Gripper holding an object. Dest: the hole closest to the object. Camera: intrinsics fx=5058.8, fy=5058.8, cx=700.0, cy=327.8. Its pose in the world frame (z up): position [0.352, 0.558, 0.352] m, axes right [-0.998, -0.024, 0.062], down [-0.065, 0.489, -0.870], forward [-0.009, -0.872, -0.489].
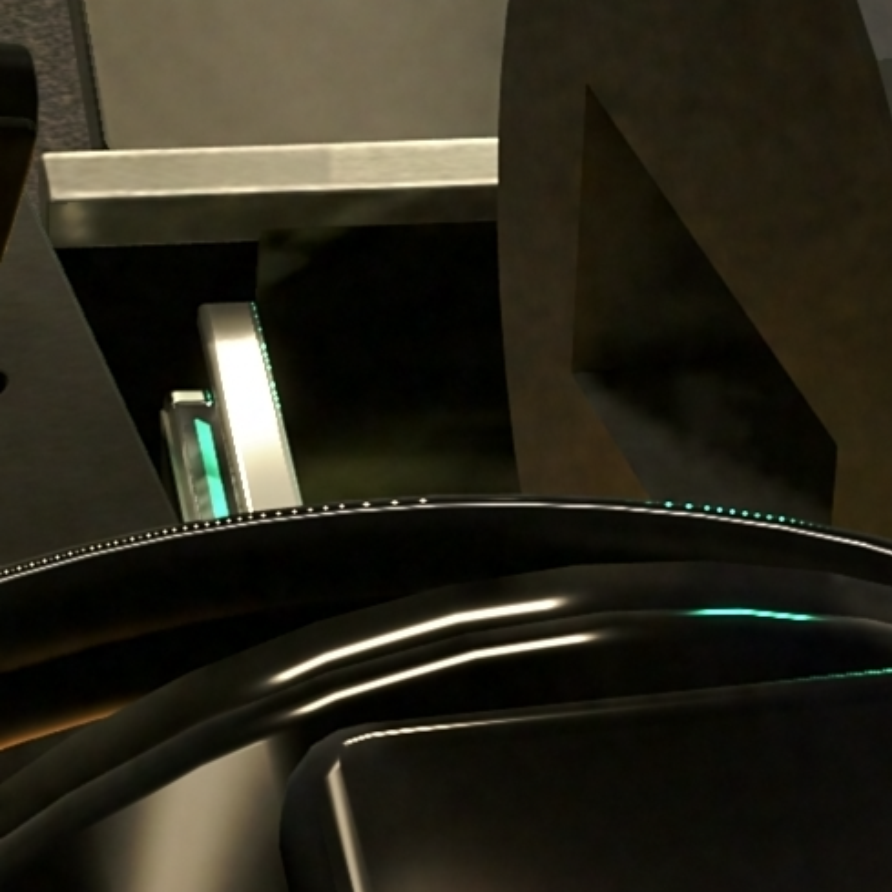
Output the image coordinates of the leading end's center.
(132, 495)

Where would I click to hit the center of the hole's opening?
(694, 403)

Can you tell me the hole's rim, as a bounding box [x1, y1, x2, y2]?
[570, 82, 838, 754]

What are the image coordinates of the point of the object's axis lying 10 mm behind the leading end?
(35, 521)

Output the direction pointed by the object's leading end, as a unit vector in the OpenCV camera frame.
[0.94, -0.25, 0.24]

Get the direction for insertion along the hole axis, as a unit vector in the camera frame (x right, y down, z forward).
[0.94, -0.11, 0.31]

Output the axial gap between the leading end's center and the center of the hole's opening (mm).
58.1 mm

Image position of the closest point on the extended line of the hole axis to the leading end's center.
(140, 470)

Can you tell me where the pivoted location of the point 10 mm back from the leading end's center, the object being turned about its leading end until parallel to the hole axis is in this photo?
(33, 507)

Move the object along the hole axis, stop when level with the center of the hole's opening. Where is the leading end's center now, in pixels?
(681, 428)

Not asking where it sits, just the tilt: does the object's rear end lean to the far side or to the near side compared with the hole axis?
far side

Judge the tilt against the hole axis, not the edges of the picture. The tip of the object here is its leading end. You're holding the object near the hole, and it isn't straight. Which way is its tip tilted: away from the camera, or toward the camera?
toward

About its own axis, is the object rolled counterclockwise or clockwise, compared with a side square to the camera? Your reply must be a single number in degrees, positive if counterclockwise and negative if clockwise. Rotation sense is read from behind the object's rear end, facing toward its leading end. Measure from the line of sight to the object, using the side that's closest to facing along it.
-33.2

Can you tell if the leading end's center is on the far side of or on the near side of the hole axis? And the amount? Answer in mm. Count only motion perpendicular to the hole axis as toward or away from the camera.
far side, 5.3 mm

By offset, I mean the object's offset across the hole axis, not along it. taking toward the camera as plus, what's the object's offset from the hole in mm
-5.3 mm

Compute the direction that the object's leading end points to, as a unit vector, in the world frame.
[-0.92, -0.35, 0.15]

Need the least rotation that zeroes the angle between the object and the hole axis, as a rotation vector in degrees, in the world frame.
[3, -8, 0]

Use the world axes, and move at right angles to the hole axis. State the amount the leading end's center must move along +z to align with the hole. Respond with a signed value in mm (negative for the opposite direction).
4.8

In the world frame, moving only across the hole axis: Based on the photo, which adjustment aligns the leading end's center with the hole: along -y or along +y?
+y

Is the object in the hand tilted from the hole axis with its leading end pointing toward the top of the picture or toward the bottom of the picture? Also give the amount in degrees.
up, 7.7°

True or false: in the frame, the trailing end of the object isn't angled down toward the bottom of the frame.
False
